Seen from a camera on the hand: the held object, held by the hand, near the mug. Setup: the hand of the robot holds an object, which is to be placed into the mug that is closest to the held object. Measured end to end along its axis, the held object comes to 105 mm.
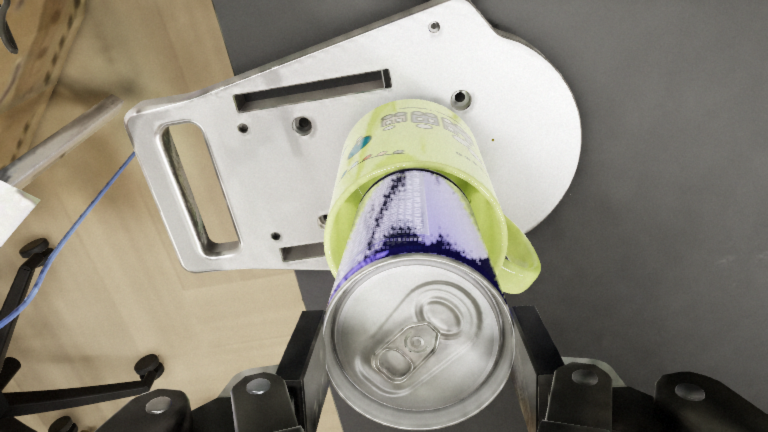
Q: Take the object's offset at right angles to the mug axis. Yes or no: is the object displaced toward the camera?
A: Yes
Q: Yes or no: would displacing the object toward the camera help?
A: No
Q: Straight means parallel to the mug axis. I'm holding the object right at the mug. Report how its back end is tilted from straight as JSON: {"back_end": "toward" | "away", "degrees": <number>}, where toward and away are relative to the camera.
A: {"back_end": "toward", "degrees": 12}
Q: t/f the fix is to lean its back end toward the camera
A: false
